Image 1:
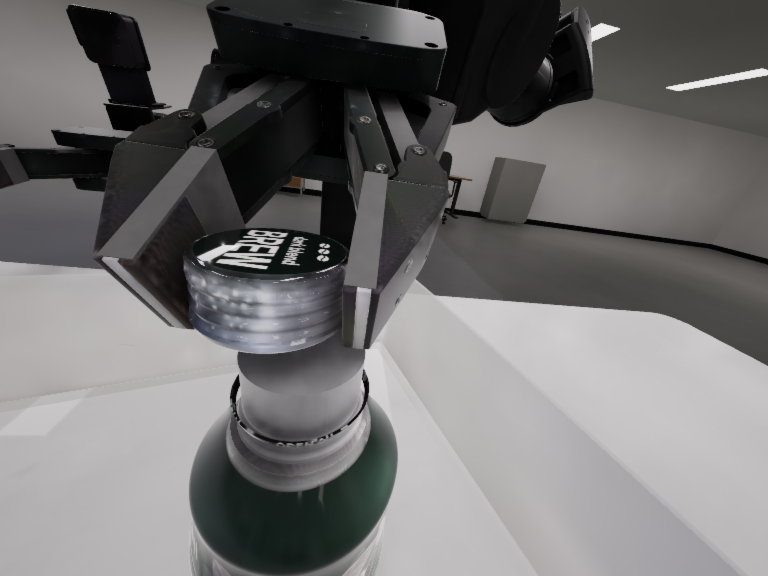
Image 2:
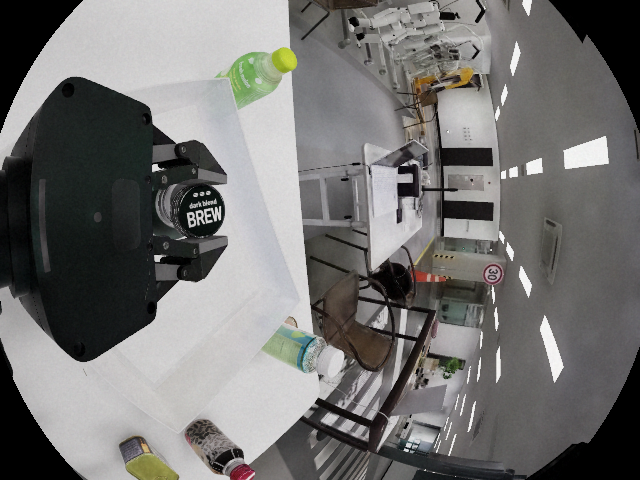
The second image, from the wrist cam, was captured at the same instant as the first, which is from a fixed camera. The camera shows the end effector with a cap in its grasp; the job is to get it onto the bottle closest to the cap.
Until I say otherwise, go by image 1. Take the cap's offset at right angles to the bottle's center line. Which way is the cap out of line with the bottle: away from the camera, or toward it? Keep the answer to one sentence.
It is out of line away from the camera.
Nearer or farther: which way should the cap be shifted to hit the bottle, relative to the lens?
Nearer
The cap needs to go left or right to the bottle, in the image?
Right
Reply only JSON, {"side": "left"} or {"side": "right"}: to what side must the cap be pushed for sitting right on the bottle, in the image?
{"side": "right"}
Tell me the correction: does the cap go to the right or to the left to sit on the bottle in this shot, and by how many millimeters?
To the right, 7 millimeters
